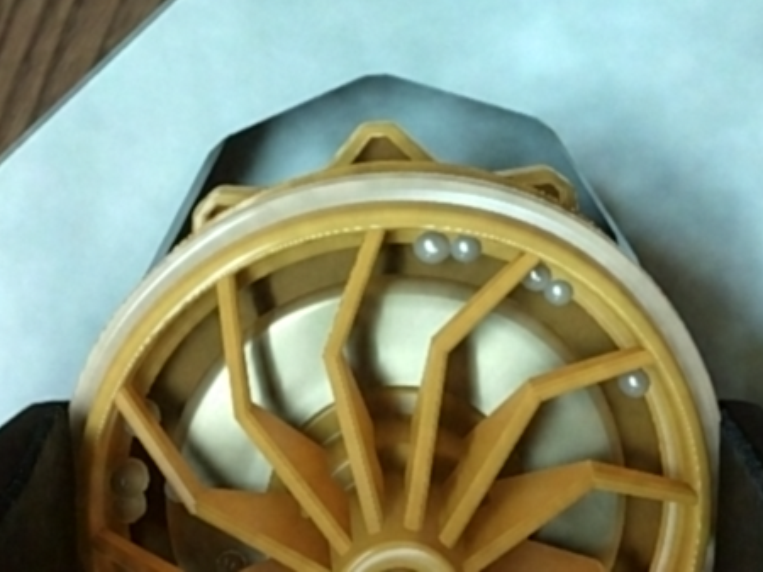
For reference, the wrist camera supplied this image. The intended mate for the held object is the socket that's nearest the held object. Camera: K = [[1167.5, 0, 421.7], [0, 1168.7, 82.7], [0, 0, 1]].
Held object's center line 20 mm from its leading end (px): (393, 484)
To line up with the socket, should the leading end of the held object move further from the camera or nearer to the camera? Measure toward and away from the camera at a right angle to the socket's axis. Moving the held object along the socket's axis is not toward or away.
Nearer
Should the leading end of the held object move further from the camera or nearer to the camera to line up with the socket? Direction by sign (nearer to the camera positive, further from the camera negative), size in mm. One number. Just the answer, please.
3.1
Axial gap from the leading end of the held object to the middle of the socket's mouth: 7.2 mm
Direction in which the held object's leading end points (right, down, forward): [-0.02, -0.15, 0.99]
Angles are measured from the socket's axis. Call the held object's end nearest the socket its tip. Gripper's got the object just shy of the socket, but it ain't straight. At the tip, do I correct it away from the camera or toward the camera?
Away
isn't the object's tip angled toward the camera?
yes
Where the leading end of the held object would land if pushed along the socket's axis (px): (396, 357)
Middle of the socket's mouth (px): (391, 327)
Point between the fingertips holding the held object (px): (398, 466)
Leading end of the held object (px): (395, 381)
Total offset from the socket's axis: 3.2 mm
